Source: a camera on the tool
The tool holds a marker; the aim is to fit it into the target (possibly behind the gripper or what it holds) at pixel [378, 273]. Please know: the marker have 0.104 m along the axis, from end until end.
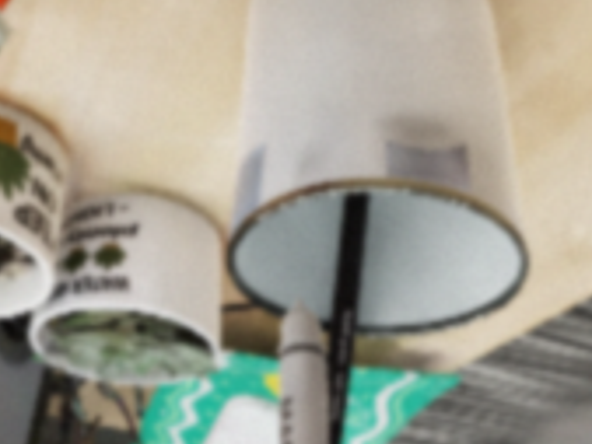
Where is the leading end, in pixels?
x=299, y=297
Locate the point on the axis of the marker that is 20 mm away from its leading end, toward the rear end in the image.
x=302, y=368
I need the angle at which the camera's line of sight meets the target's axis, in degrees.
60
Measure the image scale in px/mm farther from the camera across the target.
2.0
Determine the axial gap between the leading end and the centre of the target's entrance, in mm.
9
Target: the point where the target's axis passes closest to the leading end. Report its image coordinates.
x=378, y=307
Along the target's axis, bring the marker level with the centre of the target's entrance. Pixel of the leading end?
x=300, y=263
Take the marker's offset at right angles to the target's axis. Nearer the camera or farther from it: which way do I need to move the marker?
Farther from it.
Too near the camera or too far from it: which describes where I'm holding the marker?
Too near the camera.
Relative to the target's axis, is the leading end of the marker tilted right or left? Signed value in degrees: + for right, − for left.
-4
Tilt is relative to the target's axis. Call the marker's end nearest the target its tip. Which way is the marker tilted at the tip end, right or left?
Left
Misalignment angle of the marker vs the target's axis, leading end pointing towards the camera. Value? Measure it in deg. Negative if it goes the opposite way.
-9
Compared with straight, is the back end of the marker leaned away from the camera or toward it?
Toward the camera
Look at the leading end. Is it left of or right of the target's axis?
Left
